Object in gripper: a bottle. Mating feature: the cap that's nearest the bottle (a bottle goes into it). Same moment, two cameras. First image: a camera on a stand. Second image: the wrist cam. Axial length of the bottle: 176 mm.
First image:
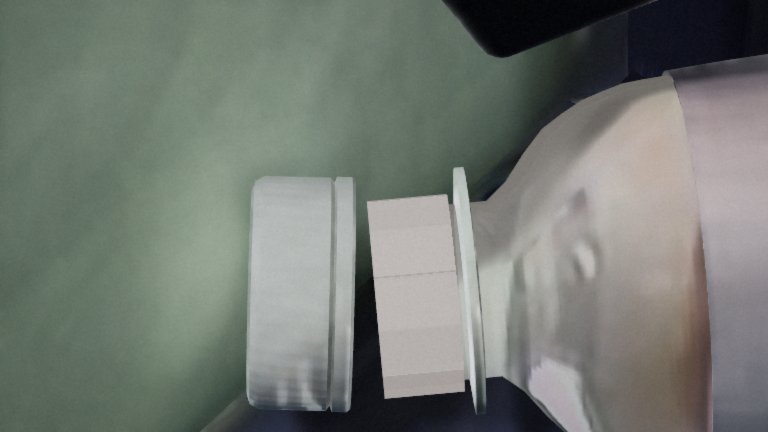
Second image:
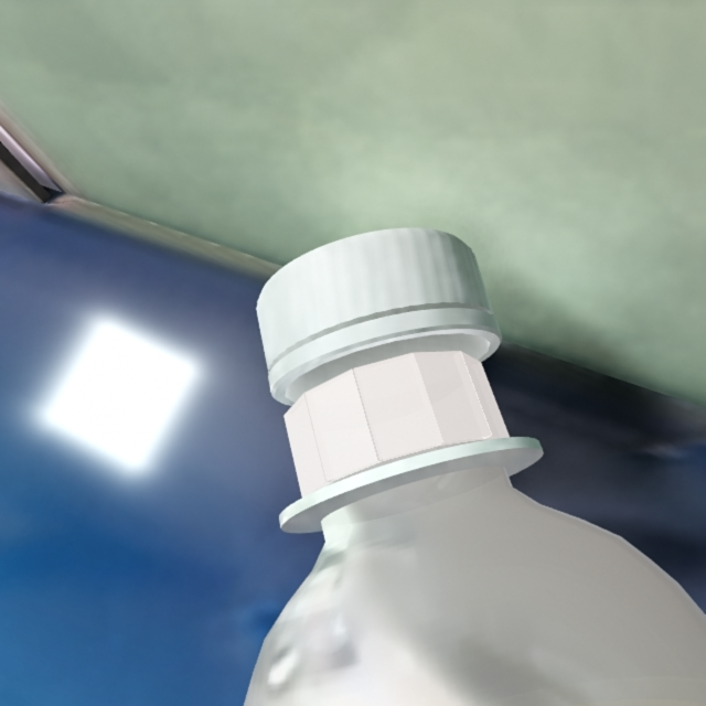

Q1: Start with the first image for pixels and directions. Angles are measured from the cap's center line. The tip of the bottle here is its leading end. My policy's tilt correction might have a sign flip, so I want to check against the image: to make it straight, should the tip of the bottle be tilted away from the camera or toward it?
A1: The tip should be tilted toward the camera.
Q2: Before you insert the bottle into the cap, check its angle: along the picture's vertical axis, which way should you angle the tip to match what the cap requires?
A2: Up
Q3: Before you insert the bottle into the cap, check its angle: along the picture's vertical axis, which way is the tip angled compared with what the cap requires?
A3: Down
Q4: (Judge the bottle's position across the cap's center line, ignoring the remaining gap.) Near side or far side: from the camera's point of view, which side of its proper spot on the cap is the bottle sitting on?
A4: Near side
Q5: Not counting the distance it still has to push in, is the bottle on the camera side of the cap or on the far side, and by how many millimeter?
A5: On the camera side, 1.5 mm.
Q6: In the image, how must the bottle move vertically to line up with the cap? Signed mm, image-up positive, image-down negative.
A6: +0.8 mm
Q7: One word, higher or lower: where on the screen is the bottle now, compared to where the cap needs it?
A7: lower
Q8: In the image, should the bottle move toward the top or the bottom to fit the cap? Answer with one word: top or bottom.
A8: top
